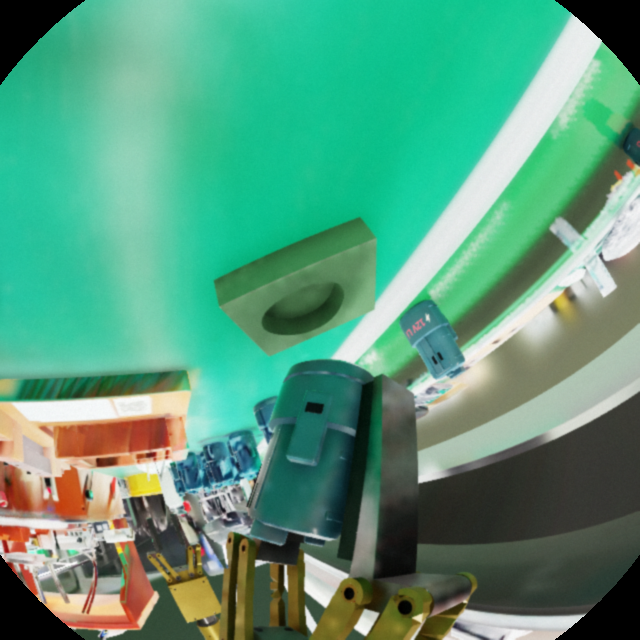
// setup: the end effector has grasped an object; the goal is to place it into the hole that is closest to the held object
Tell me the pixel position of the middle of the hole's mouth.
[305, 312]

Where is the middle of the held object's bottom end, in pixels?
[334, 381]

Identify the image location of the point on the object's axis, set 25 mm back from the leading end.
[322, 427]

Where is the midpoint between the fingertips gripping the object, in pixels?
[344, 404]

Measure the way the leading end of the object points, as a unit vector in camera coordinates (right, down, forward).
[0.23, -0.68, 0.69]

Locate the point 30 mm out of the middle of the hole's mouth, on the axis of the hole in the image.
[327, 360]

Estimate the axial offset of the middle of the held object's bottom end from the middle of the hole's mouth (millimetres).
40.6

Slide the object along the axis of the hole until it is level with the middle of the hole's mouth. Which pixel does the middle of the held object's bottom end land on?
[305, 315]

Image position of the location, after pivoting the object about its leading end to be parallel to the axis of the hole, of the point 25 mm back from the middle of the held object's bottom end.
[355, 427]

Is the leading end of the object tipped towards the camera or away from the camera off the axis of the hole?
away

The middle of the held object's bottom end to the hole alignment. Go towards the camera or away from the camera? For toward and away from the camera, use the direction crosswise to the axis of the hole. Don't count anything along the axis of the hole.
towards

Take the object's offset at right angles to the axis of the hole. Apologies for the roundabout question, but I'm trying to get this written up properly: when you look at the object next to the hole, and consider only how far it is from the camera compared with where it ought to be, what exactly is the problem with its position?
It's too far from the camera

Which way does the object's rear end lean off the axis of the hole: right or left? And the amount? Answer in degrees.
31 degrees left

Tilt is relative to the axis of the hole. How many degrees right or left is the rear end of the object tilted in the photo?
31° left.
